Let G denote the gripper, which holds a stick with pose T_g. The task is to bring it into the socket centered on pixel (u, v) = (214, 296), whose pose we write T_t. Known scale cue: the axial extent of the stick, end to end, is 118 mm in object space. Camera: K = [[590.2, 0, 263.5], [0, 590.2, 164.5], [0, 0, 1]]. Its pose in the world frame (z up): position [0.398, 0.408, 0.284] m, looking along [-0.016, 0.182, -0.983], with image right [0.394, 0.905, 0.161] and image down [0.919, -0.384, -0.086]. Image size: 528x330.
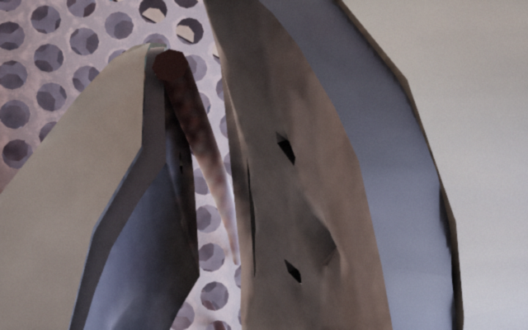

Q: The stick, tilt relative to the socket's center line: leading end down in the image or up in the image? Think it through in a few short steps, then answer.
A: Leading end at (238, 260)
50 mm back along its center line: (225, 224)
If it were straight, that would be at (269, 279)
The difference has a component of 55.1 px up in the image
At about 5.21 px/mm, that's 55.1 / 5.21 = 10.6 mm
Its tail end leans asin(10.6 / 50) = 12° that way, so its leading end points down in the image
Final answer: down
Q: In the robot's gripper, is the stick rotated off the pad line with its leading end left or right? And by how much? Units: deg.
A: 0 deg
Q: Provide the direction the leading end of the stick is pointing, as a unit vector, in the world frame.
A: [0.26, 0.07, -0.96]
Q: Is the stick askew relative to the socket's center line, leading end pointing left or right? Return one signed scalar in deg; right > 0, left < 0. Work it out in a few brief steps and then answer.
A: Leading end at (238, 260)
50 mm back along its center line: (225, 224)
If it were straight, that would be at (269, 279)
The difference has a component of 42.2 px left
At about 5.12 px/mm, that's 42.2 / 5.12 = 8.2 mm
Its tail end leans asin(8.2 / 50) = 9° that way, so its leading end points right
Final answer: +9
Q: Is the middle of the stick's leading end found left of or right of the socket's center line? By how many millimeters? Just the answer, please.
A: right, 6.1 mm
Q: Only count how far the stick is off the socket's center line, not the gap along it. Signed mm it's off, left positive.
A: -6.1 mm
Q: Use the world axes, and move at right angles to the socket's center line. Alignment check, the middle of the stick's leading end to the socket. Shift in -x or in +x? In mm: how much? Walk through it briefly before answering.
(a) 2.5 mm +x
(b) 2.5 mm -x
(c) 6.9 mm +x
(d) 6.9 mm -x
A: Move right ≈ -6.1 mm, along [0.40, 0.92, 0.00]
Move down in the image ≈ 10.1 mm, along [0.92, -0.40, 0.00]
x: -6.1 × 0.4 + 10.1 × 0.92 = 6.9 mm
Final answer: c
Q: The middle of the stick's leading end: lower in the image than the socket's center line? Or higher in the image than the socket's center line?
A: higher
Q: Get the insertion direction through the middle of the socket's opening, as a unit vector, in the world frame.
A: [0.00, 0.00, -1.00]
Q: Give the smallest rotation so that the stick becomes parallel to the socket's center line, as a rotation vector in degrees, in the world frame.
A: [-4, 15, 0]
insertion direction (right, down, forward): [-0.16, 0.09, 0.98]
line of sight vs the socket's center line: 9 deg
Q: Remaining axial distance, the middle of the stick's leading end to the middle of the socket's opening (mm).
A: Can't tell exactly when looking along the axis: roughly 0 to 11 mm. A side view would settle it.
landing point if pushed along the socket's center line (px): (236, 259)
